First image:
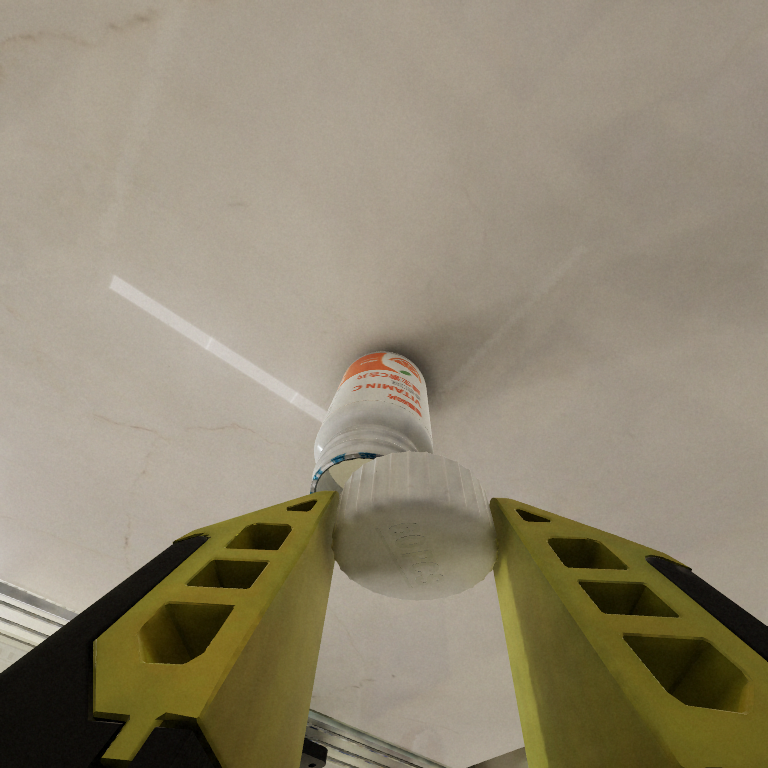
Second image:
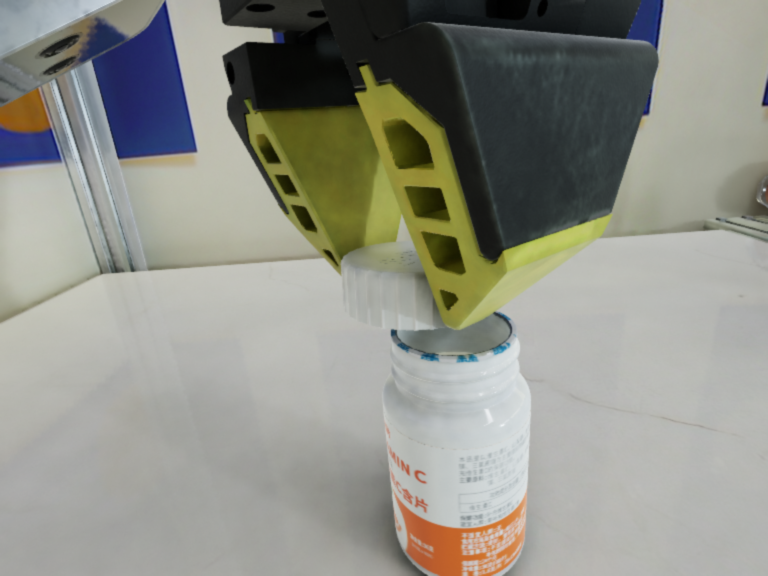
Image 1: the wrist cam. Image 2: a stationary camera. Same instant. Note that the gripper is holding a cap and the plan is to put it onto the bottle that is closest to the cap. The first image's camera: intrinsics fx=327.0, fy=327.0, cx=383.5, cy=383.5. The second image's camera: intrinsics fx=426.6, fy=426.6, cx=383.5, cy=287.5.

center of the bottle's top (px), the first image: [366, 500]
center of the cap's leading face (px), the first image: [412, 506]
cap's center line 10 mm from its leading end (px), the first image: [413, 537]
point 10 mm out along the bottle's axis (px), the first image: [362, 527]
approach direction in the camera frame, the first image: [0.07, -0.43, 0.90]
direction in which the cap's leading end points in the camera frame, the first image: [0.06, -0.48, 0.87]
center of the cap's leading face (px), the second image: [413, 303]
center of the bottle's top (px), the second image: [452, 327]
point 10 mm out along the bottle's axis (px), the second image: [451, 294]
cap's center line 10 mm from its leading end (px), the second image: [412, 271]
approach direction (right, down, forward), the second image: [0.08, 0.94, 0.34]
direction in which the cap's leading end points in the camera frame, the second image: [0.04, 0.95, 0.30]
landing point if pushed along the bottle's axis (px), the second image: [413, 315]
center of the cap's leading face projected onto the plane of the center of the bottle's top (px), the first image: [412, 496]
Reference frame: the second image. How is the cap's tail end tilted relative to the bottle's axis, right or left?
right
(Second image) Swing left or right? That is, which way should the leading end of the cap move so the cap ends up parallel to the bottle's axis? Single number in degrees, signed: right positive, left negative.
2
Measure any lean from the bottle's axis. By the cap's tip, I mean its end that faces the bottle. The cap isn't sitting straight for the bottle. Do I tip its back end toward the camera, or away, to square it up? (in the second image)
Toward
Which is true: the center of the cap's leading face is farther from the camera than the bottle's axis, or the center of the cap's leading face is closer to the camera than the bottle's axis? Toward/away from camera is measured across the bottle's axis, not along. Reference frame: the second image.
farther
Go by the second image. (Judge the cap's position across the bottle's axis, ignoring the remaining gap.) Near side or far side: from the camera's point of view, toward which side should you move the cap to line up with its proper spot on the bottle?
Near side
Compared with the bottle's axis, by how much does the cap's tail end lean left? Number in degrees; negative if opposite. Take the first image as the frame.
-1
